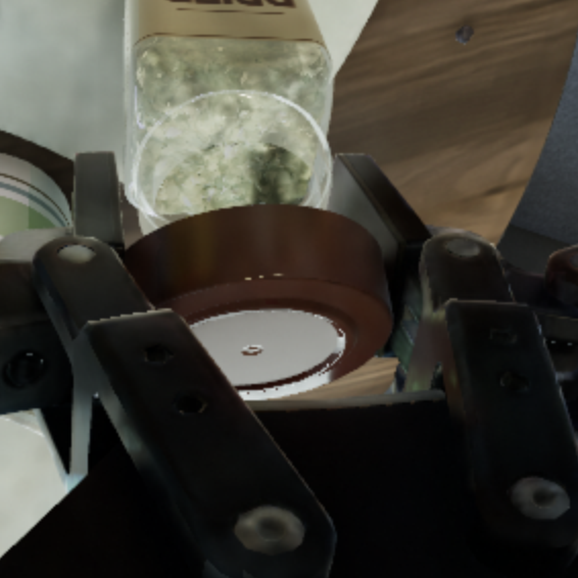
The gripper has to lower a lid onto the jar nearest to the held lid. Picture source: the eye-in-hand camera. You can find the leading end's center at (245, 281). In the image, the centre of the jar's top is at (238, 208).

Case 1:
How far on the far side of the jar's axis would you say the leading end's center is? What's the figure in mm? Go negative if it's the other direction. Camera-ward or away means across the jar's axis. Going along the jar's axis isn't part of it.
-6.9

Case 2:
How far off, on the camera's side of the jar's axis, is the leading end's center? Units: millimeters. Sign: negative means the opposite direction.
6.9

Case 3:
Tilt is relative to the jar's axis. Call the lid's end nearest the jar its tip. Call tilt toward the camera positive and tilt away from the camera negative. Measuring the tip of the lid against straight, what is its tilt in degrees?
+15°

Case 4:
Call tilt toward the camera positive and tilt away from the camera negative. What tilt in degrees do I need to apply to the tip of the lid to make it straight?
-15°

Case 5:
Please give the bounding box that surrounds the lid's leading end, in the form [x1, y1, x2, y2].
[107, 202, 382, 342]

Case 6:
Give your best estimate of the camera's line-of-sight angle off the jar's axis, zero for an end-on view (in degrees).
40

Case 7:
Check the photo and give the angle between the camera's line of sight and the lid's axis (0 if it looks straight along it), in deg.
60

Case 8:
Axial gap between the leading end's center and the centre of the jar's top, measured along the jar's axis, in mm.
26.4 mm

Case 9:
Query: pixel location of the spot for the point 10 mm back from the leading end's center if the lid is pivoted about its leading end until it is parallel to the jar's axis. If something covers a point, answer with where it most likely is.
(251, 326)

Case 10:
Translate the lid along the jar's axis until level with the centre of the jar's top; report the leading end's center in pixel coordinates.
(231, 181)
